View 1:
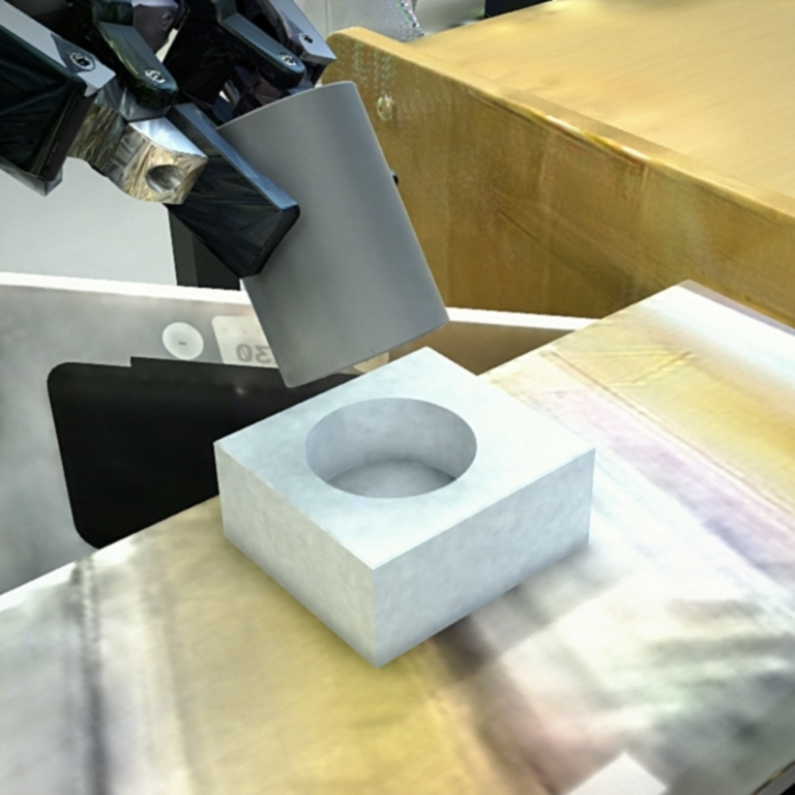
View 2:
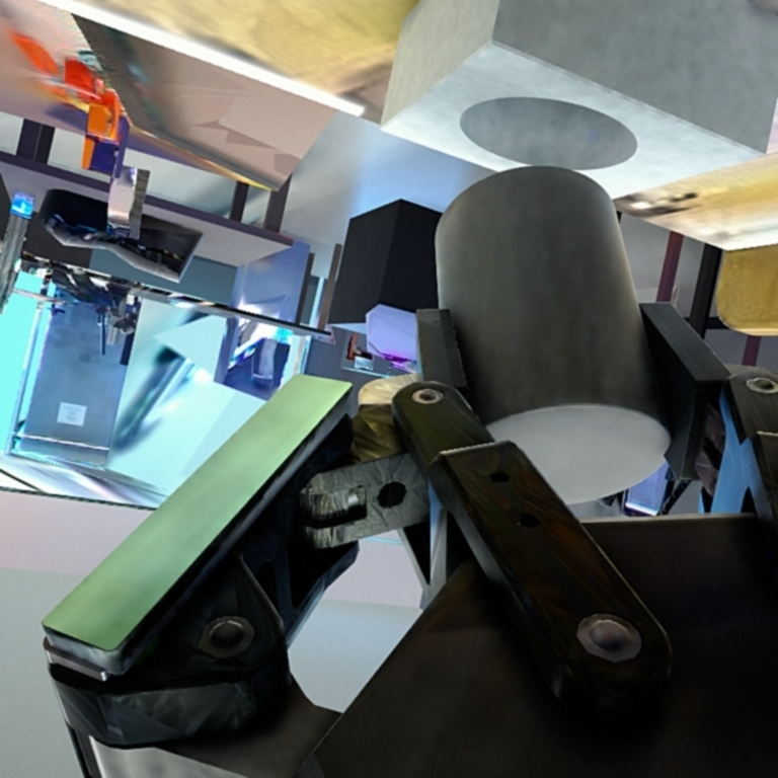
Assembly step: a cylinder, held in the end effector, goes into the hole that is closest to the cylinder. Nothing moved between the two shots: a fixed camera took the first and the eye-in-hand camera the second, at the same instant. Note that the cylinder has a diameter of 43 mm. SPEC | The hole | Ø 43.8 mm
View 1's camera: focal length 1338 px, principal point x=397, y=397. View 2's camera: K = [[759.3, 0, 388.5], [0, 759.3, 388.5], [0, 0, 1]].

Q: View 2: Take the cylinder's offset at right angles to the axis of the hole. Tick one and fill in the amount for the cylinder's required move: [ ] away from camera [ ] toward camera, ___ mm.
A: Away from camera, 5.0 mm
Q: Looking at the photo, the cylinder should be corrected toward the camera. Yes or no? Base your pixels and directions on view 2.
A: No
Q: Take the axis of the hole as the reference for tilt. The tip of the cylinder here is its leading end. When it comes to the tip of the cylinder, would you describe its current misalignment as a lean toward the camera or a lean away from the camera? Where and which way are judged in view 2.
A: Away
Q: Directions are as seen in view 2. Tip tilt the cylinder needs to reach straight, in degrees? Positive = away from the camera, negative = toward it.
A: -31°
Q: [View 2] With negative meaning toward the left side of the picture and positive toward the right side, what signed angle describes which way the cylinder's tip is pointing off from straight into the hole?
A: -15°
